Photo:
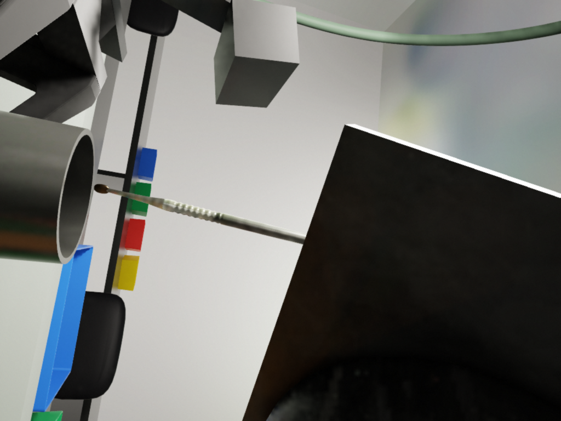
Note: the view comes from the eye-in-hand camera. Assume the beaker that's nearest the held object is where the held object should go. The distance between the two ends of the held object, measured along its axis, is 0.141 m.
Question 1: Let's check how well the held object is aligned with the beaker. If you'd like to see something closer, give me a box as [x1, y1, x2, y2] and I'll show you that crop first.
[0, 60, 250, 310]
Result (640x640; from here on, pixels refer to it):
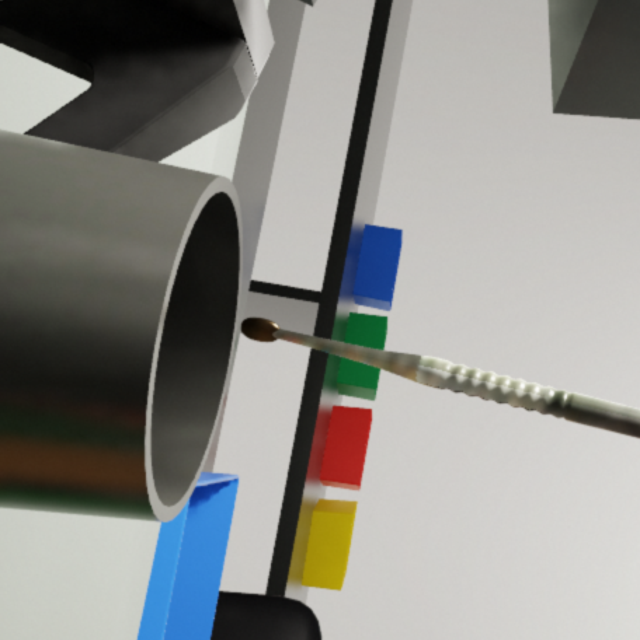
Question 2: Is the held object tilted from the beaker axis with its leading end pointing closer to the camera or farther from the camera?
Farther
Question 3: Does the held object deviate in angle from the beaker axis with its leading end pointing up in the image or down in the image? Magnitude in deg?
5° up
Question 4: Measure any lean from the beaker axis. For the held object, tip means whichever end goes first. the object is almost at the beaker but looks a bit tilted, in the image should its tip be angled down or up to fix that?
its tip should be angled down.
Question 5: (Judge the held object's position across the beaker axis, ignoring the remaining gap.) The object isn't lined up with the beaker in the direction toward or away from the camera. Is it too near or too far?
Too far
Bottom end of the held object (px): (241, 325)
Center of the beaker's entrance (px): (200, 348)
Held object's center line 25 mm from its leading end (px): (424, 371)
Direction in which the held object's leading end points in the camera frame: [-0.96, -0.25, -0.12]
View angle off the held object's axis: 70°
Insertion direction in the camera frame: [-0.94, -0.15, -0.30]
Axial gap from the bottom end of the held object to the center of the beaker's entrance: 4.0 mm
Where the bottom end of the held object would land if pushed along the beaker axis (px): (209, 320)
